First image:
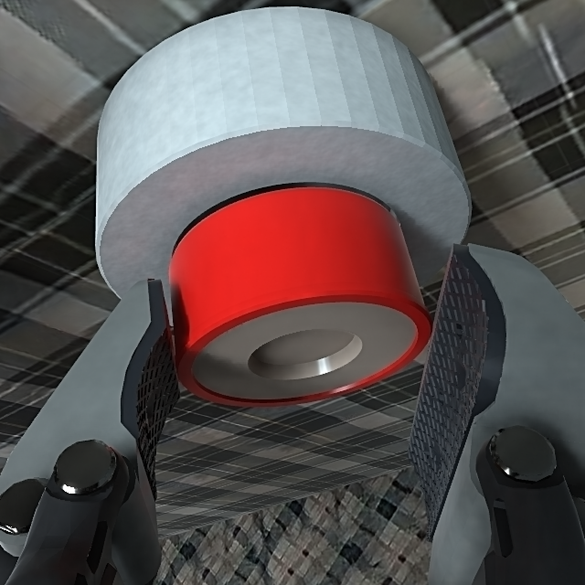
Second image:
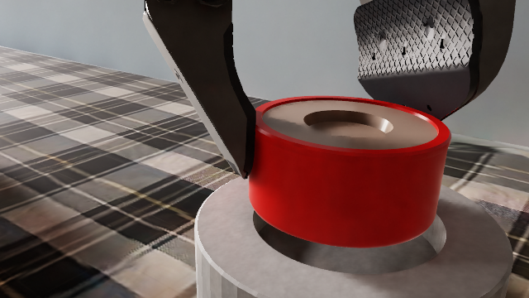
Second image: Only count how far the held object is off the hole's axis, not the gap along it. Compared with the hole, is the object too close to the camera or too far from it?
Too far
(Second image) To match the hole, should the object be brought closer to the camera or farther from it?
Closer
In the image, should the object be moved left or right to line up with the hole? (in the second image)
Right
